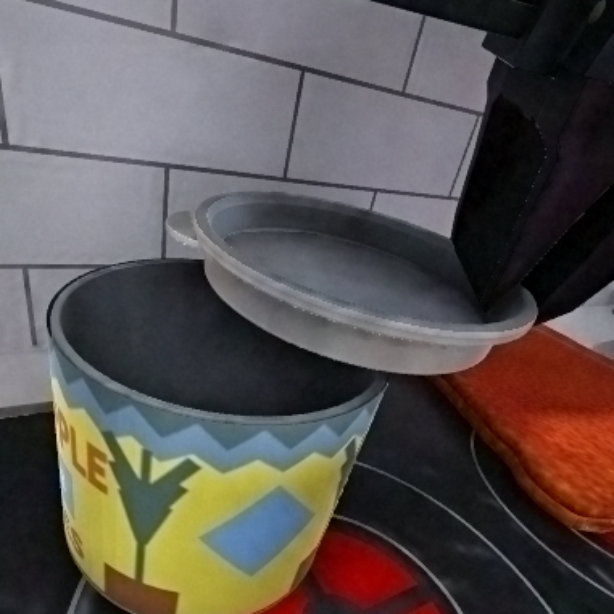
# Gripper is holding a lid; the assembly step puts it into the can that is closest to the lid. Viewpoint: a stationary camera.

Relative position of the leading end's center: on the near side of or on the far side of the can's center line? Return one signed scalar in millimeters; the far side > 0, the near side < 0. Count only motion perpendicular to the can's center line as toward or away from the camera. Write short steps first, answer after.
Leading end at (344, 289), can at (227, 317)
Gap along the axis ≈ 6.0 mm
Pushed straight in, it lands at (335, 315)
Its miss has a component of 25.5 px to the far side
Scale that way ≈ 2.02 px/mm
Offset = 25.5 / 2.02 = 12.6 mm
Answer: 12.6
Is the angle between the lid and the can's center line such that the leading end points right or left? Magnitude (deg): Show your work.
Leading end at (344, 289)
10 mm back along its center line: (361, 242)
If it were straight, that would be at (359, 241)
The difference has a component of 2.1 px right
At about 5.24 px/mm, that's 2.1 / 5.24 = 0.4 mm
Its rear end leans asin(0.4 / 10) = 2° that way, so its leading end points left
Answer: 2 deg left
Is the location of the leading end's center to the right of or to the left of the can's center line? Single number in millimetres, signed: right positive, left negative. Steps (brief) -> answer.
Leading end at (344, 289), can at (227, 317)
Gap along the axis ≈ 6.0 mm
Pushed straight in, it lands at (335, 315)
Its miss has a component of 104.4 px right
Scale that way ≈ 4.96 px/mm
Offset = 104.4 / 4.96 = 21.0 mm
Answer: 21.0
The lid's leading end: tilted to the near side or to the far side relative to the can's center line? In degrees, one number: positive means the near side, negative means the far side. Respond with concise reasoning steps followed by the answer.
Leading end at (344, 289)
10 mm back along its center line: (361, 242)
If it were straight, that would be at (359, 241)
The difference has a component of 0.6 px to the near side
At about 1.32 px/mm, that's 0.6 / 1.32 = 0.5 mm
Its rear end leans asin(0.5 / 10) = 3° that way, so its leading end points to the far side
Answer: -3
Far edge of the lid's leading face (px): (343, 247)
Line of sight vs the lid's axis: 69 deg
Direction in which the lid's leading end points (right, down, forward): [-0.20, 0.80, 0.57]
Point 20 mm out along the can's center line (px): (245, 208)
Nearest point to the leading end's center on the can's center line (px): (232, 287)
